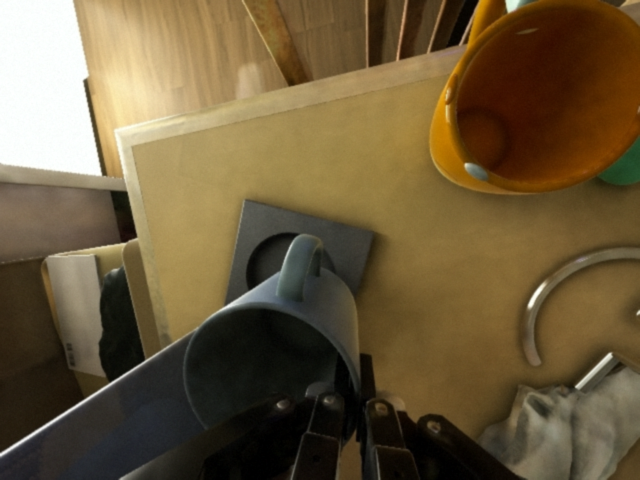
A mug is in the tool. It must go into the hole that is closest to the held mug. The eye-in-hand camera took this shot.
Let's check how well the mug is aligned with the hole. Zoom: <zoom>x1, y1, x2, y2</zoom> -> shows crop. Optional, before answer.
<zoom>160, 140, 440, 420</zoom>
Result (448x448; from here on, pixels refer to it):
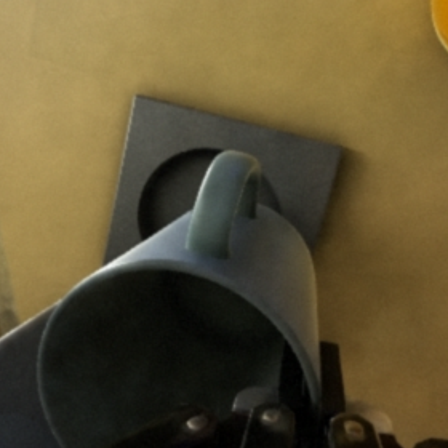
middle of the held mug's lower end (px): [236, 273]
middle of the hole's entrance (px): [207, 222]
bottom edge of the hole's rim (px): [208, 293]
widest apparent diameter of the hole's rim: 150 px
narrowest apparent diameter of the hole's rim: 139 px
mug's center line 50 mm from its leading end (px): [208, 329]
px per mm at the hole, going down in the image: 1.7
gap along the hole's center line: 26.1 mm
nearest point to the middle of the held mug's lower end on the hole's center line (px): [193, 235]
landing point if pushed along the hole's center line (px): [246, 255]

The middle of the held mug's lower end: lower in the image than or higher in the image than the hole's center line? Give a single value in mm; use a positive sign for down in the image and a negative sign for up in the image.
18.2

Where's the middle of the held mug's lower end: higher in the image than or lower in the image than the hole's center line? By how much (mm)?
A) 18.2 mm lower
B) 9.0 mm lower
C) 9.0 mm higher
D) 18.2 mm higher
A

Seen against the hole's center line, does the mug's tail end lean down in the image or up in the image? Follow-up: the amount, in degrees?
down, 3°

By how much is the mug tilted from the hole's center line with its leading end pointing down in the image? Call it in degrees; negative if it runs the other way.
-3
